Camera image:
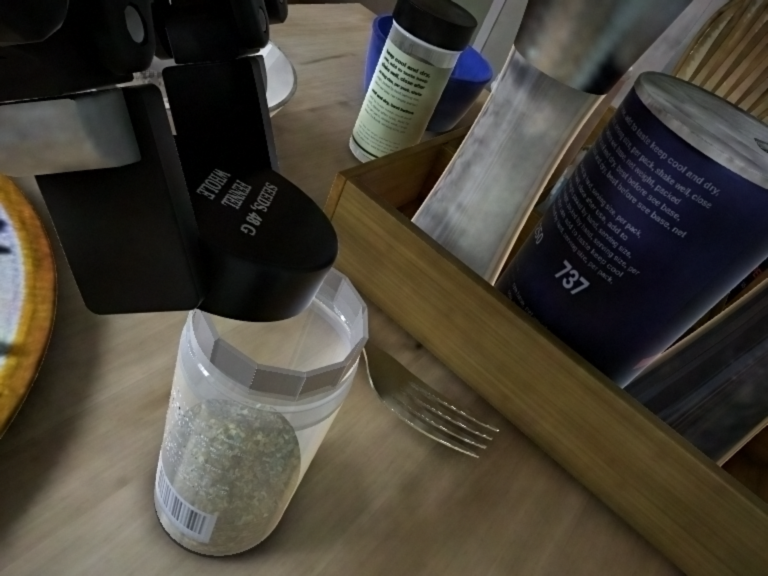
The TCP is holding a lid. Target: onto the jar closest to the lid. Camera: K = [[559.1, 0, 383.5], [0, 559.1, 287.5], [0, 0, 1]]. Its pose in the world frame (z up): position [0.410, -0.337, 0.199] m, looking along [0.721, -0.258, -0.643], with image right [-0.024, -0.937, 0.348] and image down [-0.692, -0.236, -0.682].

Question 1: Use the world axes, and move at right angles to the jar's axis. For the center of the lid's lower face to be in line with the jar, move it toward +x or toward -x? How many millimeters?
1 mm -x
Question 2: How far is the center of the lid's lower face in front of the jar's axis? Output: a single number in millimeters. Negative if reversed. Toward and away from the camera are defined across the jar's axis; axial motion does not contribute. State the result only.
0
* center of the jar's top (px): [288, 304]
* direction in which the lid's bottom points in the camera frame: [-0.51, 0.74, 0.43]
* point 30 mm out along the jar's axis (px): [323, 207]
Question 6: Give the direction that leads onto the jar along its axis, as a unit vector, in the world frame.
[0.00, 0.00, -1.00]
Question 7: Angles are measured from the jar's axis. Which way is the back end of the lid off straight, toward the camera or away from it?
Away from the camera, by 12°.
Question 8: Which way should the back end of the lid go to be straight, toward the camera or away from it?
Toward the camera, by 12°.
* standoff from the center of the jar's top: 11 mm
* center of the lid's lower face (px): [217, 247]
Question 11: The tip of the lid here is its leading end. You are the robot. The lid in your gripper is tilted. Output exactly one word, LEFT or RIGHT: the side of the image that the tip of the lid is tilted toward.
LEFT
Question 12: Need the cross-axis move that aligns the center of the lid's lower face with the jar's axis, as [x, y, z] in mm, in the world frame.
[-1.3, -18.7, 0.0]
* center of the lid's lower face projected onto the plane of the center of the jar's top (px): [209, 282]
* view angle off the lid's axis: 59°
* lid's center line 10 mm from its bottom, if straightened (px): [224, 212]
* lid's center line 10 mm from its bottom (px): [235, 210]
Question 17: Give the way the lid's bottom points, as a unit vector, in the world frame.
[-0.19, 0.19, -0.96]
